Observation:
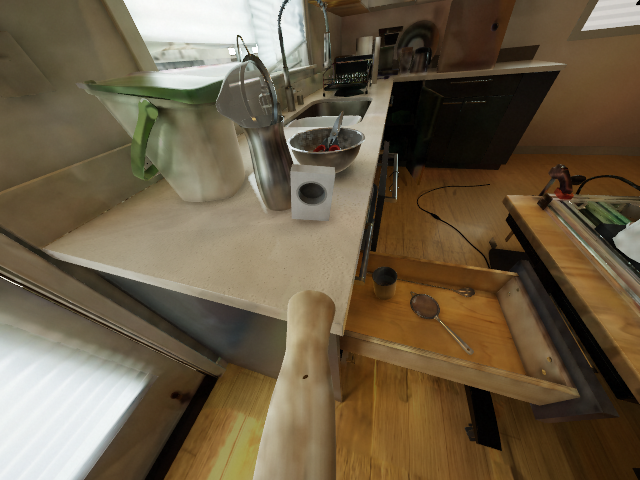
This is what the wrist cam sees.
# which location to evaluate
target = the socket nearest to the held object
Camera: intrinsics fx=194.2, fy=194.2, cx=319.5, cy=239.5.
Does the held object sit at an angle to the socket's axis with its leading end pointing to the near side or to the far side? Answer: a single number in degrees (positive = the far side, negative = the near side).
16.1

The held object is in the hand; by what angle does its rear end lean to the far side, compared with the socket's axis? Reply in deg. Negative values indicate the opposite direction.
-16.1

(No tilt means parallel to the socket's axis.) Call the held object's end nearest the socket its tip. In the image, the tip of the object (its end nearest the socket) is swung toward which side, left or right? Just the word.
right

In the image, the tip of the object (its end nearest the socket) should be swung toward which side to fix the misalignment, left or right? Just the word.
left

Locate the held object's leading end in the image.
(312,303)

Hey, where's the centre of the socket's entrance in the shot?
(311,194)

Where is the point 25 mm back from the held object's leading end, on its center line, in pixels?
(310,325)

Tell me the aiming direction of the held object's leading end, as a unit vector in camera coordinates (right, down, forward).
[0.03, -0.47, 0.88]

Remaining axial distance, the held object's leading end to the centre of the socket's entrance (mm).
Can't tell exactly at this size: about 178 to 213 mm. A closer look would settle it.

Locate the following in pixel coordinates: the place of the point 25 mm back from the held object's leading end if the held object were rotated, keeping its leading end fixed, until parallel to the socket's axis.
(311,329)

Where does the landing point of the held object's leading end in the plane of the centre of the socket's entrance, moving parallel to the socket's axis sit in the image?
(315,194)
